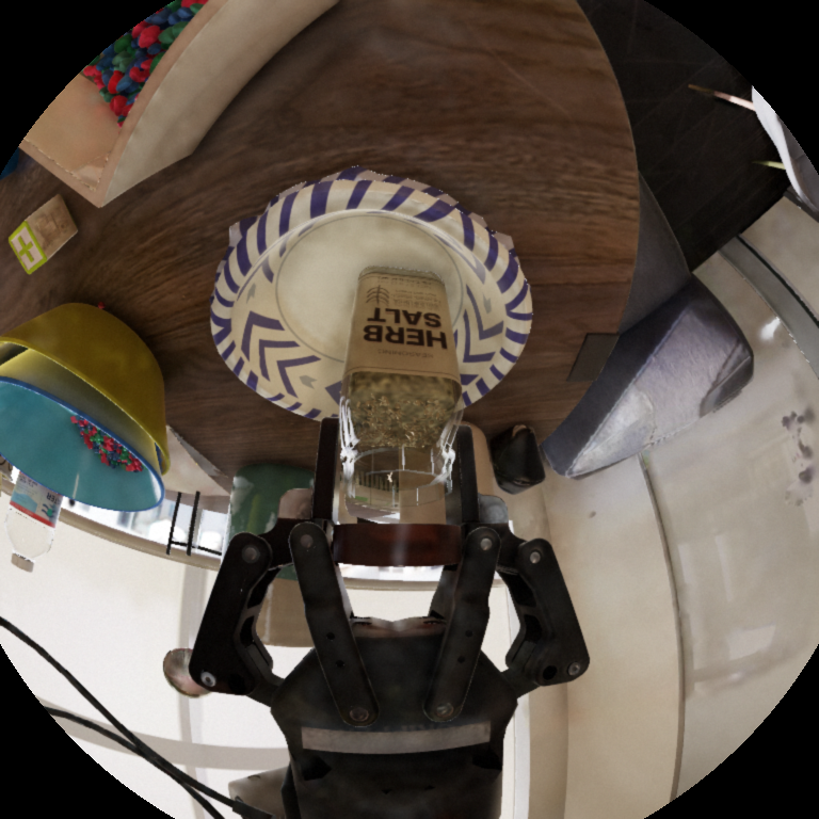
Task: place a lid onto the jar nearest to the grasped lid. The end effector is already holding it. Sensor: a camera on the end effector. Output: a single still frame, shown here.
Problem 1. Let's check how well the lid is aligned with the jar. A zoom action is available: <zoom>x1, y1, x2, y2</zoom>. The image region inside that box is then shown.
<zoom>280, 410, 510, 640</zoom>
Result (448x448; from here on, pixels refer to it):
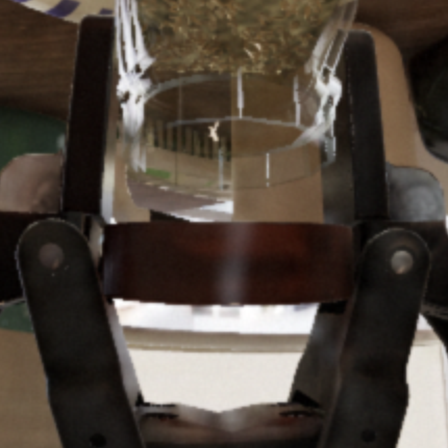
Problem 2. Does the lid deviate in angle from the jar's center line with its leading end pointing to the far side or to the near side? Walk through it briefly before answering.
If it were straight, the lid would be seen about 76° from end-on
It's seen about 87° from end-on
Its rear end leans 87 - 76 = 11° to the far side, so its leading end points to the near side
Final answer: Near side
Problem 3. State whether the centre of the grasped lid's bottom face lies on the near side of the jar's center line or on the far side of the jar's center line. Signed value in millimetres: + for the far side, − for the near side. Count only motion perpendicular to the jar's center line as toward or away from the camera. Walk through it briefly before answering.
Leading end at (227, 229), jar at (229, 159)
Gap along the axis ≈ 11.8 mm
Pushed straight on, it lands at (226, 166)
Its miss has a component of 7.6 px to the far side
Scale that way ≈ 1.89 px/mm
Offset = 7.6 / 1.89 = 4.0 mm
Final answer: 4.0
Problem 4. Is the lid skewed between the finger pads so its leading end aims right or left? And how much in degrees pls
0°
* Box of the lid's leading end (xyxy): [103, 220, 352, 236]
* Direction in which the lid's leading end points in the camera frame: [0.00, -0.91, 0.41]
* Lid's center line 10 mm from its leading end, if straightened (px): (228, 285)
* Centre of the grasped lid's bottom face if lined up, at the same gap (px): (230, 224)
